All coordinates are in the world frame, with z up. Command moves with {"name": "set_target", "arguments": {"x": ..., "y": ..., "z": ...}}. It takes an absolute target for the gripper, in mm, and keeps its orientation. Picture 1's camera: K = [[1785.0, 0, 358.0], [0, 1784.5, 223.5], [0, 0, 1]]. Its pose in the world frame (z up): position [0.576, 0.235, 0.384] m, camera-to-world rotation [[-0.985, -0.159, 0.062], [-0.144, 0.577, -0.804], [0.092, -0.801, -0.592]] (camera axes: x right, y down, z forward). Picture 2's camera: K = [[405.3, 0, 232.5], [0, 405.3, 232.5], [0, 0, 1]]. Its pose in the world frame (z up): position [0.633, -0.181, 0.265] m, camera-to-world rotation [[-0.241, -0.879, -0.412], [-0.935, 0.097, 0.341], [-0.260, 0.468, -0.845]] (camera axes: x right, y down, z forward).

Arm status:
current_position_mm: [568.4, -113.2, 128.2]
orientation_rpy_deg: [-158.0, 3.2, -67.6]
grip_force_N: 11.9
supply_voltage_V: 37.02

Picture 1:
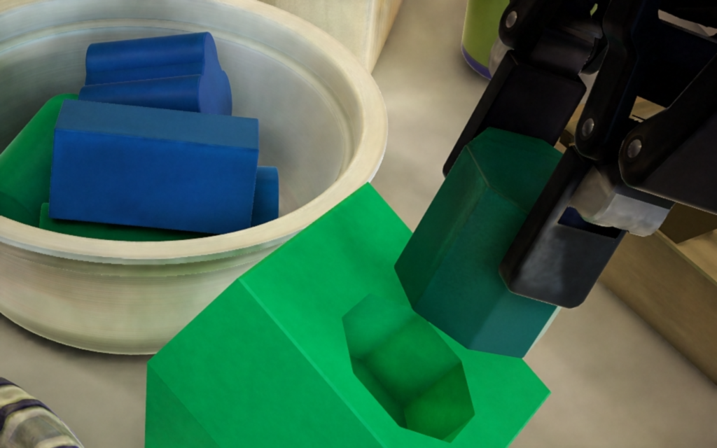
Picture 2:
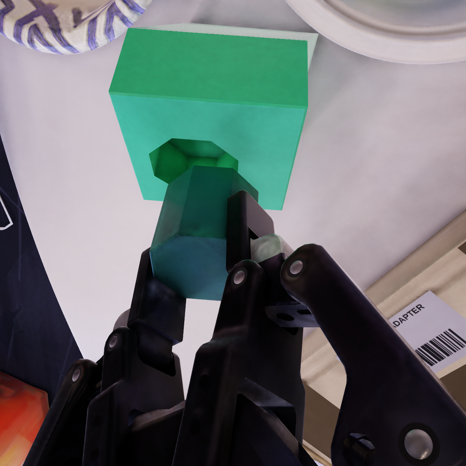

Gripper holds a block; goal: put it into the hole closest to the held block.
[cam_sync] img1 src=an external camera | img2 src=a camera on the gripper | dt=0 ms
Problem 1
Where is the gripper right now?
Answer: [568.4, -113.2, 128.2]
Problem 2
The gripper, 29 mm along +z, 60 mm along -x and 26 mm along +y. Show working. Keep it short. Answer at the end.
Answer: Now at [568.4, -113.2, 128.2]
Move by [-60.0, 26.0, 29.0]
x: 568.4 - 60.0 = 508.4
y: -113.2 + 26.0 = -87.2
z: 128.2 + 29.0 = 157.2
=> {"name": "set_target", "arguments": {"x": 508.4, "y": -87.2, "z": 157.2}}
